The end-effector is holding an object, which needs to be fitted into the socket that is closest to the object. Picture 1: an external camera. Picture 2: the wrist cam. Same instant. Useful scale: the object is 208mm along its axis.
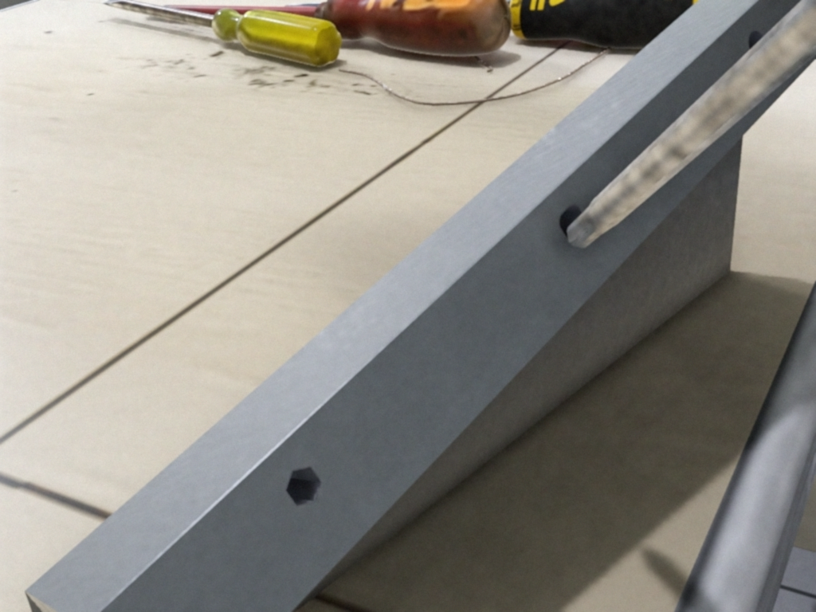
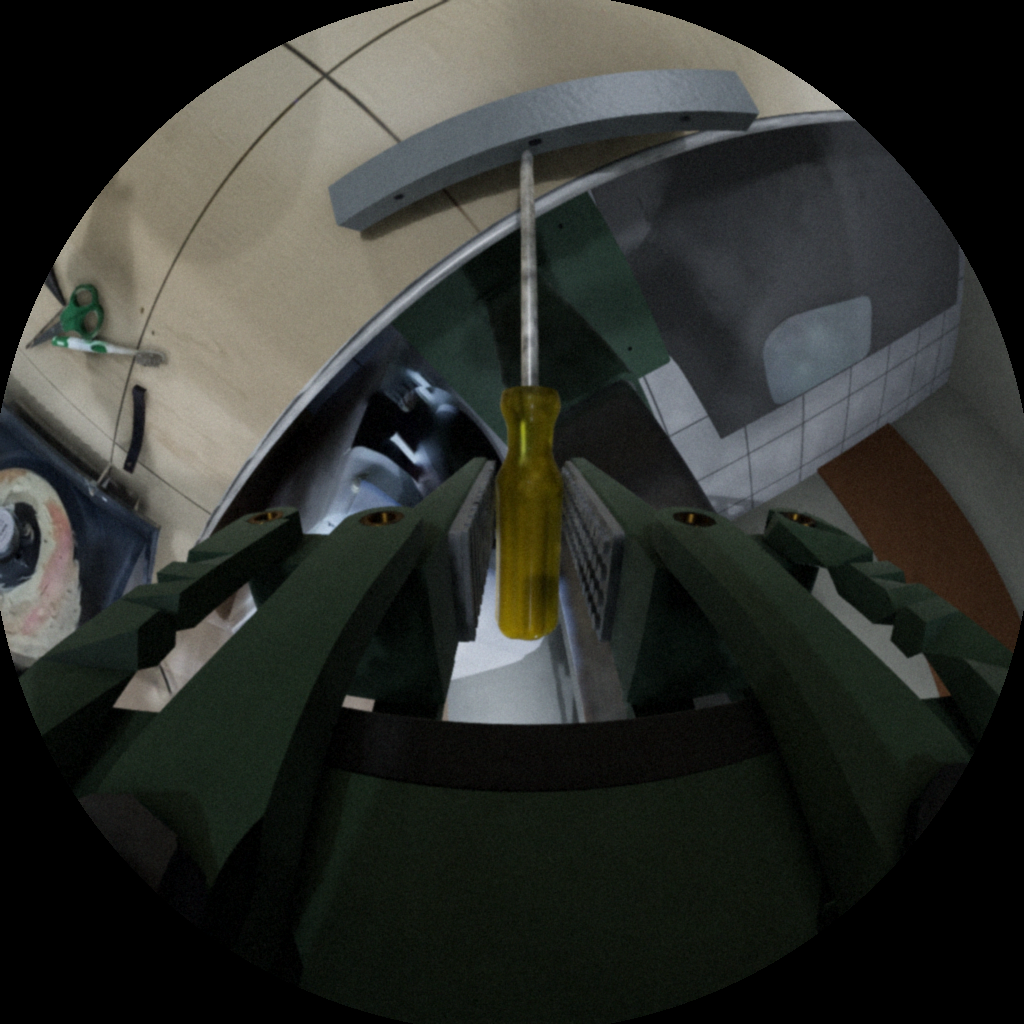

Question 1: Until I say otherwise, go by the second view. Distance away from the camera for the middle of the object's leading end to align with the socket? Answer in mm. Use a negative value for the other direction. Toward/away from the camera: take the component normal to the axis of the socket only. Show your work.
The second view: leading end at (527, 150), socket at (535, 142)
The first view: leading end at (571, 242), socket at (573, 223)
Let g be the gap along the axis, d the offset away from the second view's camera, and s the offset to the right in the second view
s ≈ -4.9 mm
In the second view it looks 3.0 mm out along the axis: 0.84 g + 0.54 d + 0.01 s = 3.0
In the first view it looks 3.2 mm across the axis (down is positive): 0.91 d - 0.41 s = 3.2
Solving: g = 2.8 mm, d = 1.3 mm
So: -1.3
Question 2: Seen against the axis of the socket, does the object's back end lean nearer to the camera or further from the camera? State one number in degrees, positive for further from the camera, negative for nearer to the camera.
-22
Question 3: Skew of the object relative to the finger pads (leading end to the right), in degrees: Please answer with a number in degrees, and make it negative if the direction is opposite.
1
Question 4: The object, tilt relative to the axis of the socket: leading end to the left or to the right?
right
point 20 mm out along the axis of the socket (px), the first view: (656, 207)
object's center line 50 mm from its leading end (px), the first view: (707, 119)
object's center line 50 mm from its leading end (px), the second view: (528, 220)
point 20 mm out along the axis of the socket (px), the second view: (548, 173)
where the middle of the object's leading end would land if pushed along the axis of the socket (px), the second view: (525, 146)
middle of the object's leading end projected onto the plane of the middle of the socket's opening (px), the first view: (561, 243)
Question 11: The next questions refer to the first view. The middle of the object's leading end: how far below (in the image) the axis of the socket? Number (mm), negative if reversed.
3.3
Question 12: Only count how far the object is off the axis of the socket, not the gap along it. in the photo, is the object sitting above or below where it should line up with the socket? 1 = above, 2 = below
2
